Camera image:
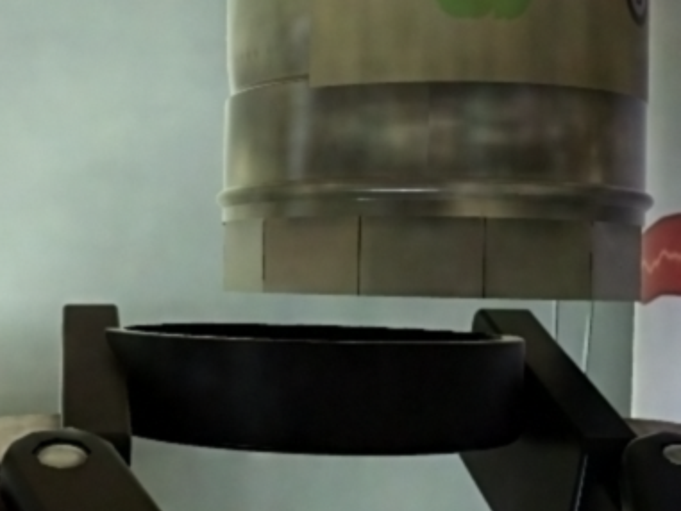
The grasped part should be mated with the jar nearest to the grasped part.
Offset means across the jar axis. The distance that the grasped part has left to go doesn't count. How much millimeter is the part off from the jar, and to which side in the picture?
13.1 mm to the left

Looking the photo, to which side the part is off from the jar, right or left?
Left

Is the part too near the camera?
No

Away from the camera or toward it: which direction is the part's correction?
Toward the camera.
